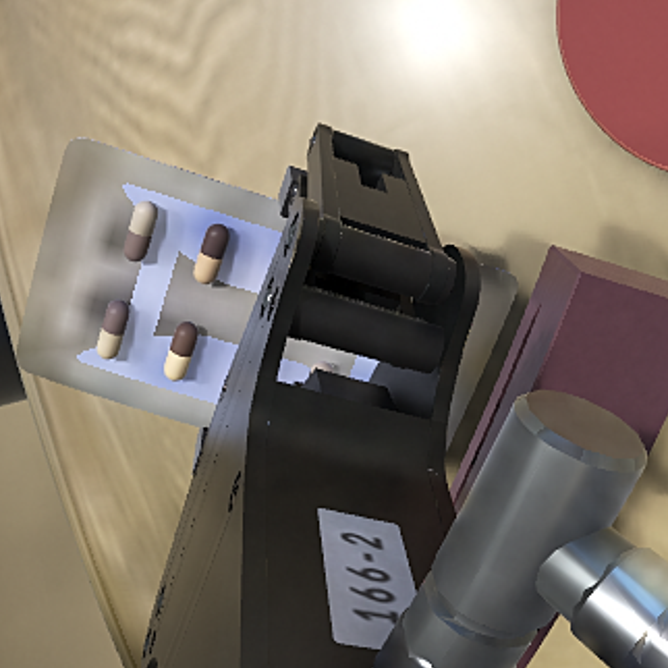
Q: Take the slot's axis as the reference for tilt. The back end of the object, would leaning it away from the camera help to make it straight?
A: Yes

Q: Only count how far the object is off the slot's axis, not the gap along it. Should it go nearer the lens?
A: Yes

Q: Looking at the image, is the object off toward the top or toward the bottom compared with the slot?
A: It's off toward the top of the image.

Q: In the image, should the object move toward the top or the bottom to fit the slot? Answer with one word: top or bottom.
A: bottom

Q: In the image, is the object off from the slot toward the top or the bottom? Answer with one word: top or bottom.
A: top
